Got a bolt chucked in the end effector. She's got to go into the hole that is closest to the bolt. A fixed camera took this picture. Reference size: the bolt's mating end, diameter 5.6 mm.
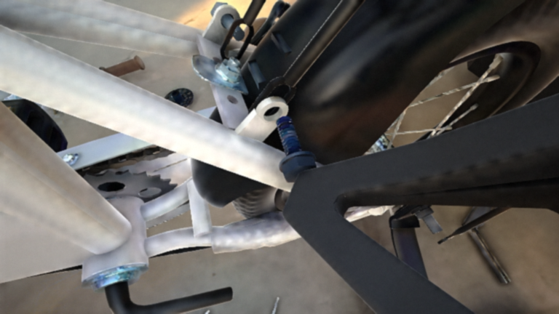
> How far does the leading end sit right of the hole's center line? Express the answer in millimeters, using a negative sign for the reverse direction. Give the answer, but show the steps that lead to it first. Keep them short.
Leading end at (283, 121), hole at (273, 114)
Gap along the axis ≈ 5.2 mm
Pushed straight in, it lands at (278, 111)
Its miss has a component of 5.9 px right
Scale that way ≈ 2.74 px/mm
Offset = 5.9 / 2.74 = 2.2 mm
So: 2.2

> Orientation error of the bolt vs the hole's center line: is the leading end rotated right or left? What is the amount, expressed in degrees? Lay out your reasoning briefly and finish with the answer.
Leading end at (283, 121)
20 mm back along its center line: (299, 169)
If it were straight, that would be at (308, 167)
The difference has a component of 8.7 px left
At about 3.24 px/mm, that's 8.7 / 3.24 = 2.7 mm
Its tail end leans asin(2.7 / 20) = 8° that way, so its leading end points right
So: right, 8°
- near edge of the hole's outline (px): (270, 108)
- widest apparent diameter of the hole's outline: 20 px
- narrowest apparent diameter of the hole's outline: 13 px
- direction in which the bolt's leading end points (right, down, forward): [-0.23, -0.83, 0.51]
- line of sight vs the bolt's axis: 51°
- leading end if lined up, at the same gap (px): (278, 124)
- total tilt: 8°
